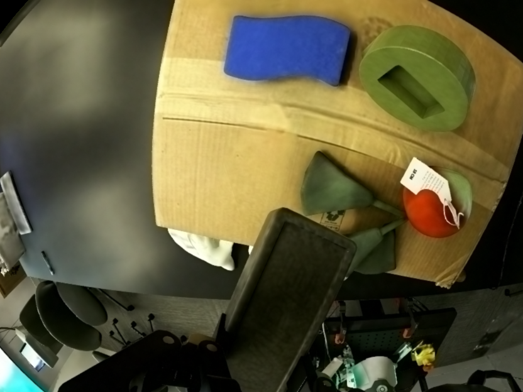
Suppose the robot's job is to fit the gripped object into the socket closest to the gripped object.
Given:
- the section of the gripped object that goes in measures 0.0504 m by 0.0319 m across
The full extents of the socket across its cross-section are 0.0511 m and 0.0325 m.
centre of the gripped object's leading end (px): x=314, y=224
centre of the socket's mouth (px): x=411, y=93
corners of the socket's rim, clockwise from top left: x=376, y=80, x=398, y=63, x=447, y=110, x=421, y=119
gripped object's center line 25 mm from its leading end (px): x=297, y=264
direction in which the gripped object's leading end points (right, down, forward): [0.40, -0.92, 0.02]
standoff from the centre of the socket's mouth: 127.9 mm
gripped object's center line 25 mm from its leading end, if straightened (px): x=292, y=261
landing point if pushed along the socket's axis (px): x=401, y=70
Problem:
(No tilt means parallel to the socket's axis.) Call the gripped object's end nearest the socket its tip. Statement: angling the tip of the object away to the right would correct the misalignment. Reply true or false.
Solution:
true
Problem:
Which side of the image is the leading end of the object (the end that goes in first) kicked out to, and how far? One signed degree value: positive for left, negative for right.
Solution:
7°
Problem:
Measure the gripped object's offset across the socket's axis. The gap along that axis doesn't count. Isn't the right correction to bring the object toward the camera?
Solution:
No
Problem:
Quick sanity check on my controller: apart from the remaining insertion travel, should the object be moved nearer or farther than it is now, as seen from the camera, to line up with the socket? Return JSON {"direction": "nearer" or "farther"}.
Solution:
{"direction": "farther"}
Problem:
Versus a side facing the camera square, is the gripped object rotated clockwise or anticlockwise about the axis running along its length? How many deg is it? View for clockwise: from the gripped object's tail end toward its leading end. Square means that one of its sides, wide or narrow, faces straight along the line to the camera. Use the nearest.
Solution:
17° clockwise
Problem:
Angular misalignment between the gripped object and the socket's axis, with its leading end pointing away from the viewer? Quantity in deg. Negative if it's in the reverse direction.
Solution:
+5
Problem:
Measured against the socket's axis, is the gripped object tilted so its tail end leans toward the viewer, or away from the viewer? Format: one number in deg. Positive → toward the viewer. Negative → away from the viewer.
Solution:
+5
